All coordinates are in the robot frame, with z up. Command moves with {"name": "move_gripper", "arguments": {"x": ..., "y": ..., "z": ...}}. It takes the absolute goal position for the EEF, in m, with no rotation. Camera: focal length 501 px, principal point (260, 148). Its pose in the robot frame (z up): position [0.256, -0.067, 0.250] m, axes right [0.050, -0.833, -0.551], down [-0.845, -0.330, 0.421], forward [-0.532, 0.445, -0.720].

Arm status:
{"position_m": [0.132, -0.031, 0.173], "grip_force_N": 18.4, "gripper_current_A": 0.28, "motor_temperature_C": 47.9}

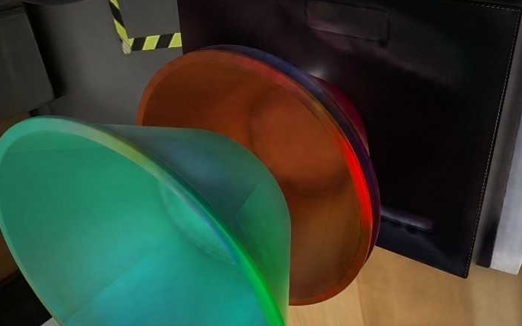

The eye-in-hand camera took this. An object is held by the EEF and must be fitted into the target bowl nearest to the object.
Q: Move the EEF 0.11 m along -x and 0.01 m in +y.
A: {"name": "move_gripper", "arguments": {"x": 0.022, "y": -0.021, "z": 0.173}}
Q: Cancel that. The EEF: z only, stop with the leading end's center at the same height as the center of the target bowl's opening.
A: {"name": "move_gripper", "arguments": {"x": 0.132, "y": -0.031, "z": 0.159}}
